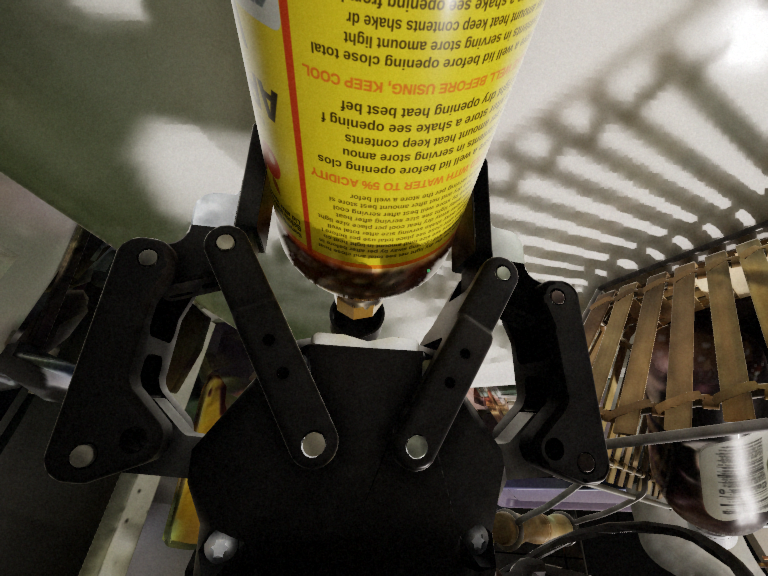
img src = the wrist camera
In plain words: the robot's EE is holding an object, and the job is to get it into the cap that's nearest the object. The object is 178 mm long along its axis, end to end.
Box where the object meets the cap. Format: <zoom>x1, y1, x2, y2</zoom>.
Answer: <zoom>260, 130, 470, 340</zoom>
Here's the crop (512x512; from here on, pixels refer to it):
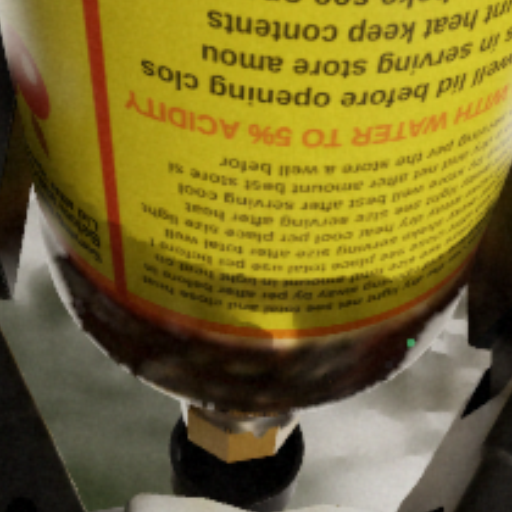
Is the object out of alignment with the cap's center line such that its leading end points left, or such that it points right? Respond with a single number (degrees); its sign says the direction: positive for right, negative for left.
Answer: 1
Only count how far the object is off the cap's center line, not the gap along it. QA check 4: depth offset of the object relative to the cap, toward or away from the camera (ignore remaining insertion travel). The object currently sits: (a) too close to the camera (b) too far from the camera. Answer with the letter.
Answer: b
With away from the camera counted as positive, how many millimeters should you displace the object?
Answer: -2 mm
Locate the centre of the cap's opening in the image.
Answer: [237, 444]
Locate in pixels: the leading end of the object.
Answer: [239, 411]
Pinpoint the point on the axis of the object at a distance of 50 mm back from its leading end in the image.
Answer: [250, 261]
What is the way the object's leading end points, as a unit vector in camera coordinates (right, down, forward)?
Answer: [-0.10, 0.54, 0.84]
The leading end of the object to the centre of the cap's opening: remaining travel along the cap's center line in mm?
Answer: 12 mm
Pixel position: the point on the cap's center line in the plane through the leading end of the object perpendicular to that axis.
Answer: [239, 417]
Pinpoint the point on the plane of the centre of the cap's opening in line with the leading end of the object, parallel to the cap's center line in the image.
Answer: [236, 438]
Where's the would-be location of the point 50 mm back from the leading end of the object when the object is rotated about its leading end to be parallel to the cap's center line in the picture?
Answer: [254, 260]
